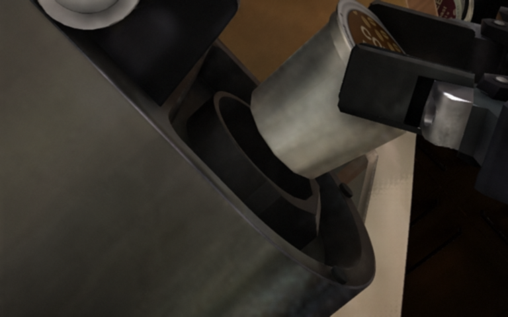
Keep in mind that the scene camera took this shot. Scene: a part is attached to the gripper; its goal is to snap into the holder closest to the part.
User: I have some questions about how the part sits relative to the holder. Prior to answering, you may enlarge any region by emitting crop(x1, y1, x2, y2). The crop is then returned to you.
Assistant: crop(170, 30, 390, 250)
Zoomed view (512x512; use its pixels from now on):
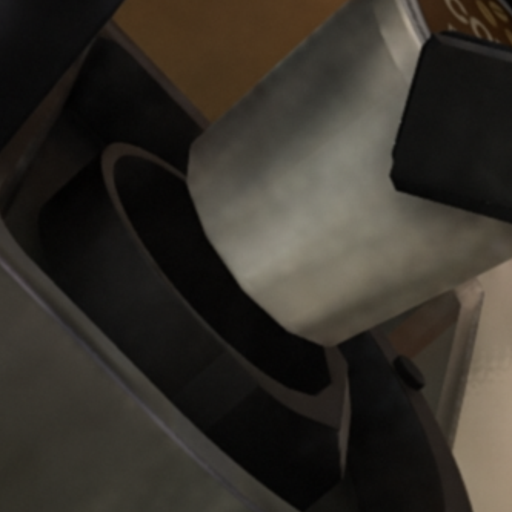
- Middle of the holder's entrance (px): [222, 275]
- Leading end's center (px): [267, 243]
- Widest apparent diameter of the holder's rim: 307 px
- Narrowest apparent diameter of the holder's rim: 89 px
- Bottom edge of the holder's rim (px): [324, 394]
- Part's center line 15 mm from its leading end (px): [346, 188]
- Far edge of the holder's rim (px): [254, 247]
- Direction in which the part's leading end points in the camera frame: [-0.74, 0.52, 0.42]
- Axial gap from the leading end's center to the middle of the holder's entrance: 7.6 mm
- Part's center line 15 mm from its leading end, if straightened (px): [343, 178]
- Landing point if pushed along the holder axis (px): [230, 275]

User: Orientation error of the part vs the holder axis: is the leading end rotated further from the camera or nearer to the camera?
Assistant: Further

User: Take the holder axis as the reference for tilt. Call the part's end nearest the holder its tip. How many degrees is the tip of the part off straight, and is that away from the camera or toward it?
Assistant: 7°, away from the camera

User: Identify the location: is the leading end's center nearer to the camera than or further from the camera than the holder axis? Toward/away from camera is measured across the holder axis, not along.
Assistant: Further

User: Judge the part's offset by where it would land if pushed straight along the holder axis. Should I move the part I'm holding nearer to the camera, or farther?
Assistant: I should move it nearer.

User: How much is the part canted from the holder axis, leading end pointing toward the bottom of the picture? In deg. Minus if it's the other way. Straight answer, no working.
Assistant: -5

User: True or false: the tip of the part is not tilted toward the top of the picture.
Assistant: False
